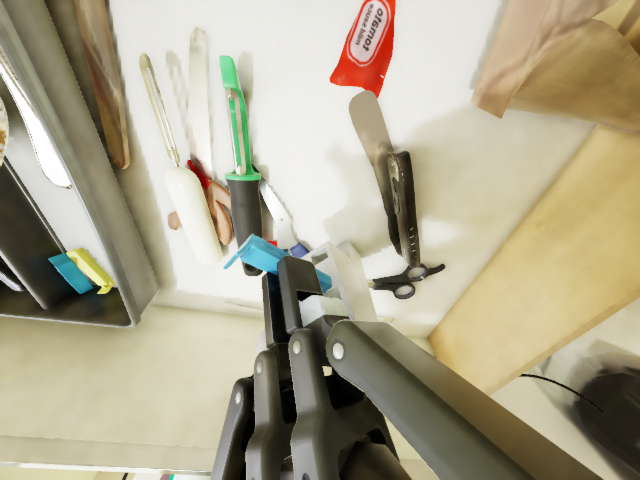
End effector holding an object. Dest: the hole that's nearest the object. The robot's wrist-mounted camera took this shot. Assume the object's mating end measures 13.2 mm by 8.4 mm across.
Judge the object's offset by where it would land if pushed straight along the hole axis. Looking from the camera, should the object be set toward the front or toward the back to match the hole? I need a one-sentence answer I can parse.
It should be set toward the back.
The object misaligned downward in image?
No
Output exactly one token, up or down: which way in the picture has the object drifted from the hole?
up
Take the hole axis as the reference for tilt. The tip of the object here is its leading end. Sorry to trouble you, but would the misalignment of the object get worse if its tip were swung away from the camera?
No
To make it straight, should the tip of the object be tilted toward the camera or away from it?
The tip should be tilted 15.3° away from the camera.
